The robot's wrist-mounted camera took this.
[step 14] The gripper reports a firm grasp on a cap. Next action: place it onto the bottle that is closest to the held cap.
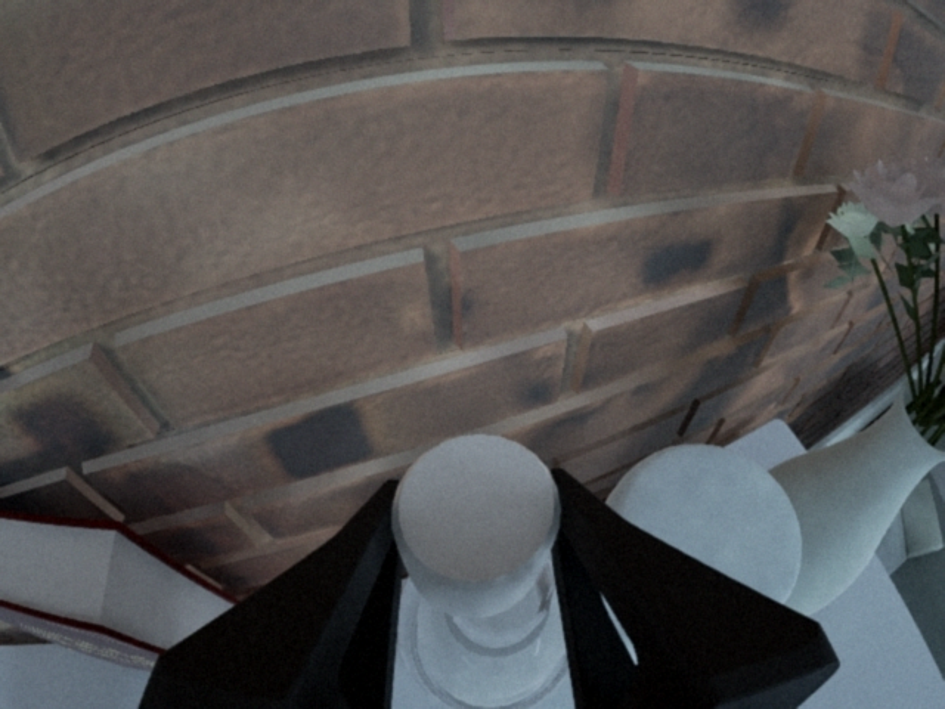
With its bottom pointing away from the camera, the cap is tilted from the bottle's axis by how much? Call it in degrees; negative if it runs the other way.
1

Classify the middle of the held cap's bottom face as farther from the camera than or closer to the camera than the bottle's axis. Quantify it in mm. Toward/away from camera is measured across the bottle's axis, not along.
Farther, 4.3 mm

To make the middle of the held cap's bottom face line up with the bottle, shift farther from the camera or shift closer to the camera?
Closer
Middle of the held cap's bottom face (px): [475, 548]
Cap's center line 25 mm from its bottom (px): [476, 512]
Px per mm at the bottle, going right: 3.4
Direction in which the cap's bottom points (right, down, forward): [0.00, 0.67, 0.74]

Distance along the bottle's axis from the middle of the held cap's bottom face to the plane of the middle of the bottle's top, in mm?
Can't tell exactly when looking along the axis: about 10 to 25 mm. A look from the side would help.
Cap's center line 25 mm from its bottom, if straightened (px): [474, 511]
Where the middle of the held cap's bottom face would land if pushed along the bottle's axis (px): [475, 570]
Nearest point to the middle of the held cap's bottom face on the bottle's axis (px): [502, 565]
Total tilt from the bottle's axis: 1°
